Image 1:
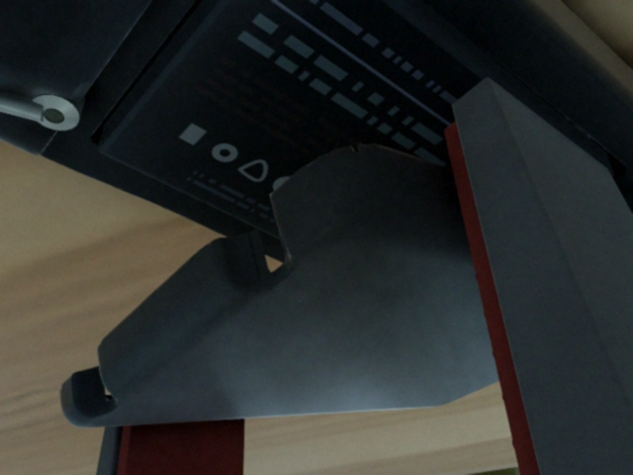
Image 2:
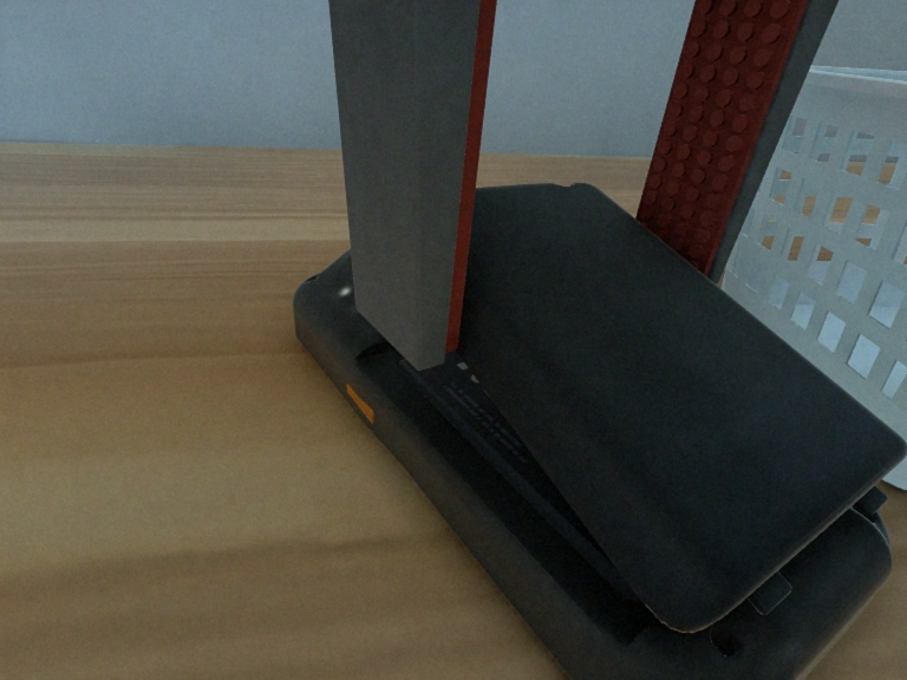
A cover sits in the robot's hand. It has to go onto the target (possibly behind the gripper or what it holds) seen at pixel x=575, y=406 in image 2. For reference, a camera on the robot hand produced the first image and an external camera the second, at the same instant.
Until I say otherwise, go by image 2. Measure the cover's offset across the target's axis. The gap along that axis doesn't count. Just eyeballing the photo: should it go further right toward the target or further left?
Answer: It should go further left.
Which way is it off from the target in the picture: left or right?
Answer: Right
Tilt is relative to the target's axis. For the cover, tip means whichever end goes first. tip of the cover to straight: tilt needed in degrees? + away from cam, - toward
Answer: -8.5°
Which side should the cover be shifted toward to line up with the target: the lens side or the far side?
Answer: the far side
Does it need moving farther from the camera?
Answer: Yes.
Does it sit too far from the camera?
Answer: No.
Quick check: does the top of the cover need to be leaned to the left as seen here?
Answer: Yes.
